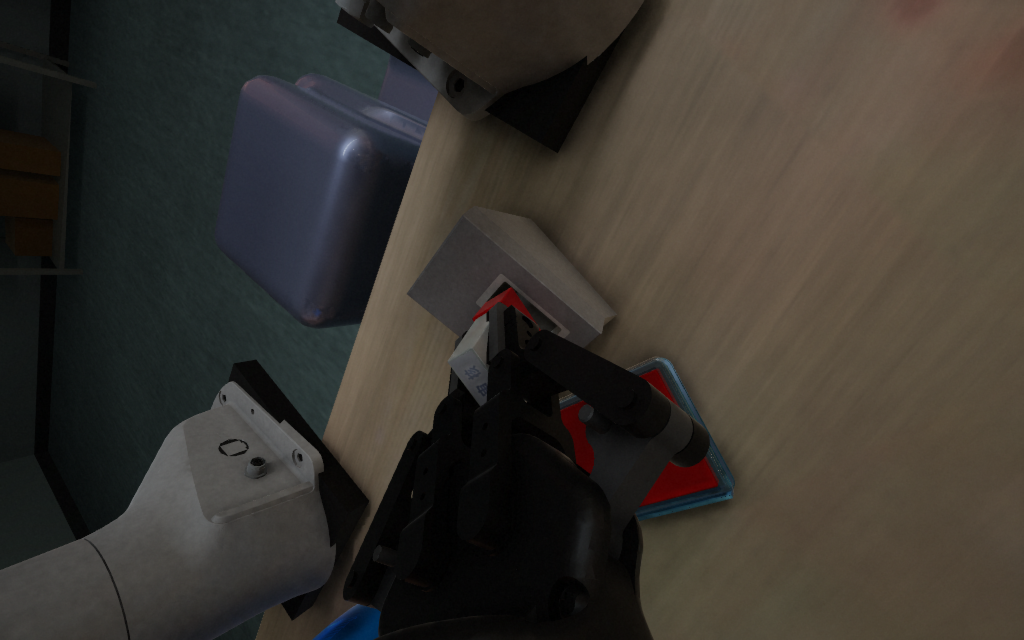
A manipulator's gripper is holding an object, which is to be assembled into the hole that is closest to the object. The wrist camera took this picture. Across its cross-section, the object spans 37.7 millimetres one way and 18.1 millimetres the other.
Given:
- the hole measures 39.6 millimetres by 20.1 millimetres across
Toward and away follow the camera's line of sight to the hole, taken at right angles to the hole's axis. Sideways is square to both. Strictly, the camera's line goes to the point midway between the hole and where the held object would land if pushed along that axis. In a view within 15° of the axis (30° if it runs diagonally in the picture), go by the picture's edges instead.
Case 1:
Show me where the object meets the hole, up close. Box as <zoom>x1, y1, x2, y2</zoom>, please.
<zoom>420, 230, 620, 430</zoom>
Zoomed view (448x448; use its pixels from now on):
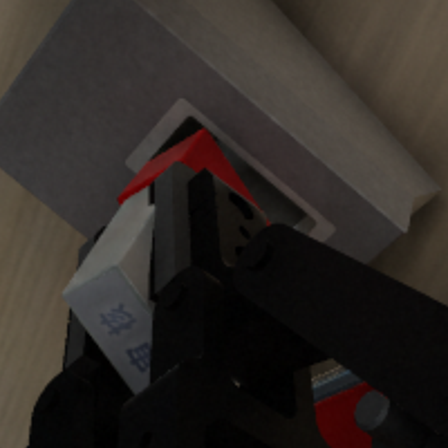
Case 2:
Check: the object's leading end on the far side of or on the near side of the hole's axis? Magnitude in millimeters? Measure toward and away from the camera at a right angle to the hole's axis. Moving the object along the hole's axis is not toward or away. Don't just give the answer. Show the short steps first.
Leading end at (219, 211), hole at (228, 195)
Gap along the axis ≈ 5.1 mm
Pushed straight in, it lands at (224, 201)
Its miss has a component of 6.9 px to the far side
Scale that way ≈ 3.54 px/mm
Offset = 6.9 / 3.54 = 1.9 mm
So: 1.9 mm to the far side
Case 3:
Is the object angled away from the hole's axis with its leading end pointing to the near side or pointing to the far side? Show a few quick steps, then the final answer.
Leading end at (219, 211)
50 mm back along its center line: (164, 313)
If it were straight, that would be at (151, 339)
The difference has a component of 27.5 px to the near side
At about 4.02 px/mm, that's 27.5 / 4.02 = 6.8 mm
Its back end leans asin(6.8 / 50) = 8° that way, so its leading end points to the far side
So: Far side
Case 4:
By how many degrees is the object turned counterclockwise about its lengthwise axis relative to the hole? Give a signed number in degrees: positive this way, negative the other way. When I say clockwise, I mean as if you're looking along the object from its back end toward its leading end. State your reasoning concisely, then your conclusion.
Across its leading end, its midline runs from (174, 145) to (263, 274)
Matched to the hole, that would run from (158, 159) to (279, 263)
So it's rolled about 16° clockwise
So: -16
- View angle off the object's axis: 26°
